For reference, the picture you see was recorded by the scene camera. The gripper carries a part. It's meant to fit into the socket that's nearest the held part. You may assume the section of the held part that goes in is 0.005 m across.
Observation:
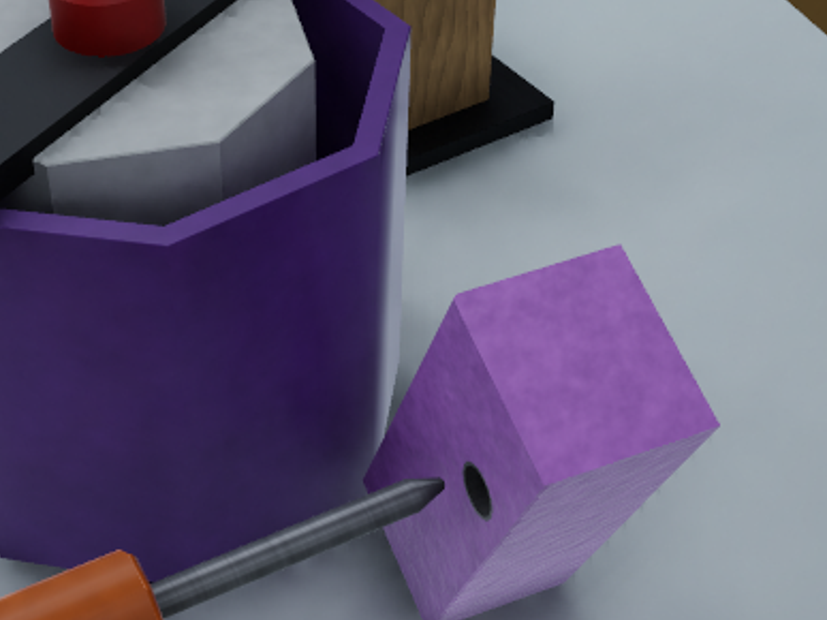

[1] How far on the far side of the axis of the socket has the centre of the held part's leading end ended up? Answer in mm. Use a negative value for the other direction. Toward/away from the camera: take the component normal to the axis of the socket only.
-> 5.0

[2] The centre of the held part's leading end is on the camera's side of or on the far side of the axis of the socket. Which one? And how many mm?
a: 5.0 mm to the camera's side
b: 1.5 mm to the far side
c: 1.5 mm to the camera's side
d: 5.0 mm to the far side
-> d

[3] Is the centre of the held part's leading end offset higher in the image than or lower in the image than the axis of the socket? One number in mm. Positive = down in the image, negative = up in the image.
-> -2.6

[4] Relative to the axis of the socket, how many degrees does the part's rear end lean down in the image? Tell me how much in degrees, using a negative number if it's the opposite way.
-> 3.7

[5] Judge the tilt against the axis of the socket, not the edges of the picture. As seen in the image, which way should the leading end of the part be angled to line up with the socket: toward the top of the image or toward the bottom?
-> bottom

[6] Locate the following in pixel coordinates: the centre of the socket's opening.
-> (477, 491)

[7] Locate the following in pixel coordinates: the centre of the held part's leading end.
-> (443, 482)

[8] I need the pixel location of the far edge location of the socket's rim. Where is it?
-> (468, 493)

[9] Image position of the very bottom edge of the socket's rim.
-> (486, 516)

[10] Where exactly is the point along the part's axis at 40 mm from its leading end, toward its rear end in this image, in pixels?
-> (184, 590)

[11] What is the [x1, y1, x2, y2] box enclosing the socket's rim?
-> [464, 465, 490, 516]

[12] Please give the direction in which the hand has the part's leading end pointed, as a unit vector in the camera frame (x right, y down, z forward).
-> [0.91, -0.33, 0.24]

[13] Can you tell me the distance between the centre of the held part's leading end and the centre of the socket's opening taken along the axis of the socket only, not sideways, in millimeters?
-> 2.5 mm

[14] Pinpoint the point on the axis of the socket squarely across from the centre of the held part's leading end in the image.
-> (461, 496)

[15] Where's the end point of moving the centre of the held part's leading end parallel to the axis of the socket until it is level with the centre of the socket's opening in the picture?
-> (459, 477)

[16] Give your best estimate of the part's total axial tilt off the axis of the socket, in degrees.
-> 3.7 degrees
